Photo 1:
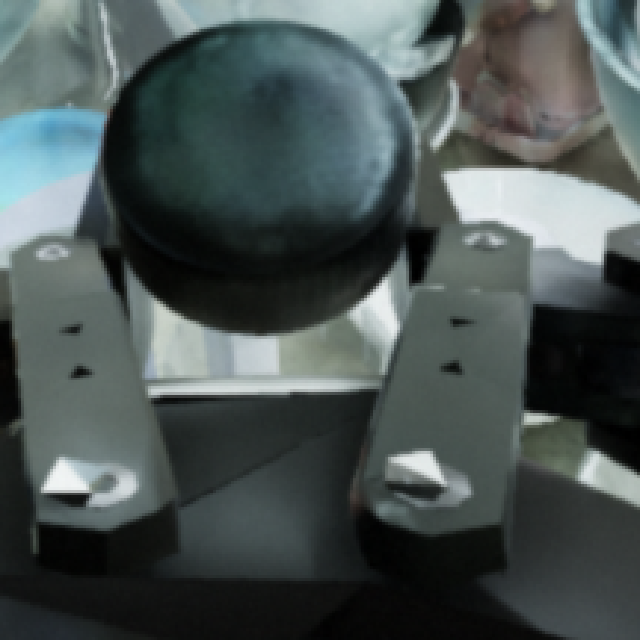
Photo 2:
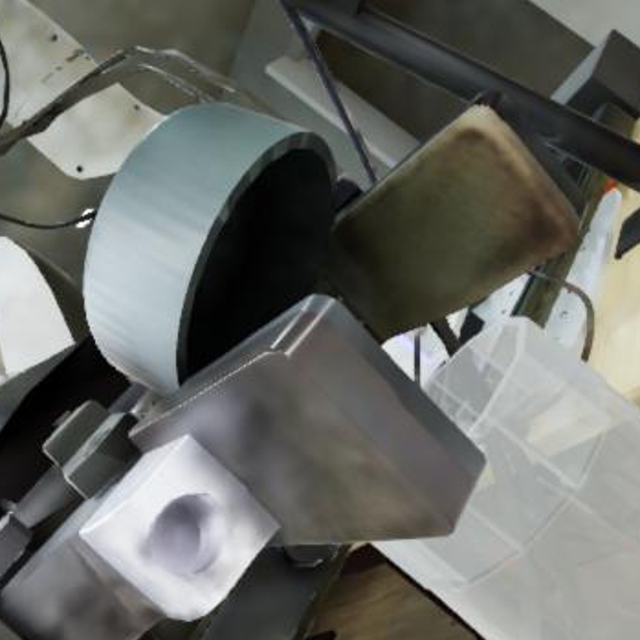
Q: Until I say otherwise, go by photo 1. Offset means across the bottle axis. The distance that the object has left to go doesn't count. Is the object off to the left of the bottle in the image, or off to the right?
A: It's off to the left.
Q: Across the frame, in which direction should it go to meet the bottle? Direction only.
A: right
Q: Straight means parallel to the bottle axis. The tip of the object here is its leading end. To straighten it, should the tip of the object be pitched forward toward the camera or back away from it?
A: The tip should be pitched forward toward the camera.
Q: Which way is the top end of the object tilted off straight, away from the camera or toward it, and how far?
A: Toward the camera, 21.6 degrees
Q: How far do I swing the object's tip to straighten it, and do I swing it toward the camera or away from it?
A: 21.6°, toward the camera
